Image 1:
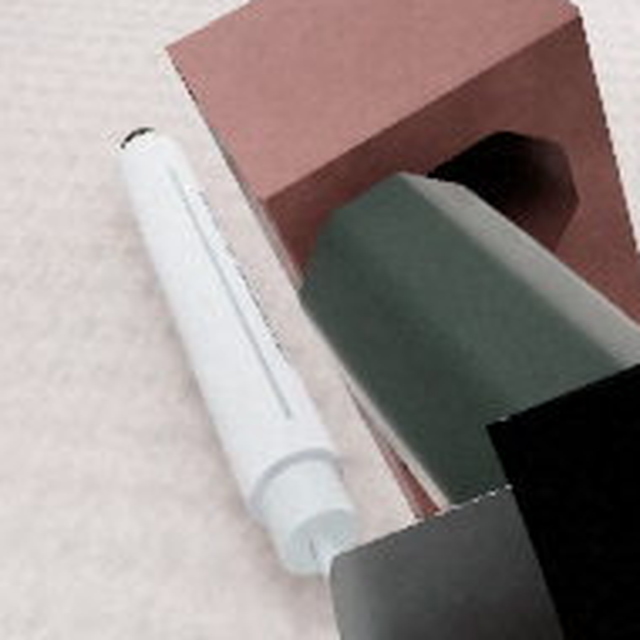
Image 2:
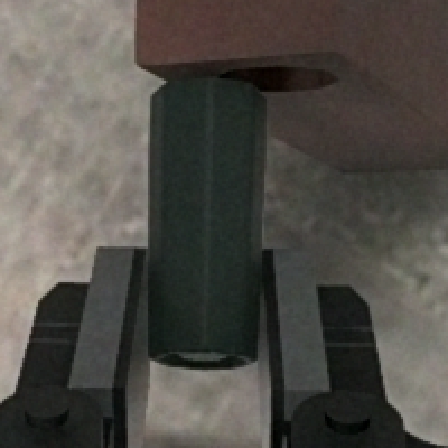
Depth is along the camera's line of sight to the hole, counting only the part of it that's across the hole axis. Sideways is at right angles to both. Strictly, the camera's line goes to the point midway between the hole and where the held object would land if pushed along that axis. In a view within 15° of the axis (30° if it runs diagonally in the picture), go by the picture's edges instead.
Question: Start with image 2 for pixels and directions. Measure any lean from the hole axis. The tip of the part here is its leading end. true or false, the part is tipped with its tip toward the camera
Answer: false
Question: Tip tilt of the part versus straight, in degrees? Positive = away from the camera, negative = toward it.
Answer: +9.2°
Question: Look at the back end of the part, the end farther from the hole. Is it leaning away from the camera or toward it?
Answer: Toward it
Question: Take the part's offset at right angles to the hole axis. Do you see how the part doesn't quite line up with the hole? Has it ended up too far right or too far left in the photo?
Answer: It's ended up too far left.
